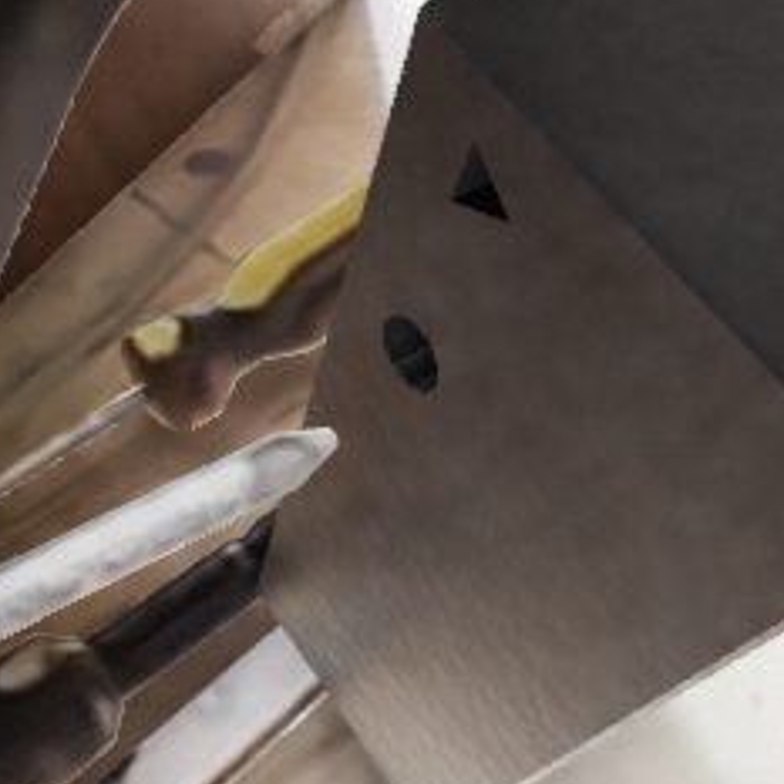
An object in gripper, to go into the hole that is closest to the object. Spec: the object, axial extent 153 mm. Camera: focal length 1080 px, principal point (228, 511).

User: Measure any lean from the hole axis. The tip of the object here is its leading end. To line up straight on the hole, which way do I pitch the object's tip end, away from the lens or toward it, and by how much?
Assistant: Toward the lens, 3°
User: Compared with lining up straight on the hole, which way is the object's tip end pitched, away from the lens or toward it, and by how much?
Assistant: Away from the lens, 3°
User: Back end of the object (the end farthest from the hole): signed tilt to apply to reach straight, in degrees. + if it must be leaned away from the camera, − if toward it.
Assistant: 3°
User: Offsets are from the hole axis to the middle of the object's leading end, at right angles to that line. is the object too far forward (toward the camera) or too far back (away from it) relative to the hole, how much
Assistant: too far back, 3.6 mm
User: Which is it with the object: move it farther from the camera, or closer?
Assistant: Move it closer to the camera, 3.6 mm.
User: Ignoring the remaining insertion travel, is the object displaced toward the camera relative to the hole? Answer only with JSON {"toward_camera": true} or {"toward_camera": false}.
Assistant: {"toward_camera": false}
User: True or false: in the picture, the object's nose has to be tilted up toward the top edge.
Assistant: True
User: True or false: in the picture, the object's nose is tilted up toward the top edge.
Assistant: False
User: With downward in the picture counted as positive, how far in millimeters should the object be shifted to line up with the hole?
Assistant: -2.8 mm
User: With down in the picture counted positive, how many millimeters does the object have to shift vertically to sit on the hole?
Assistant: -2.8 mm
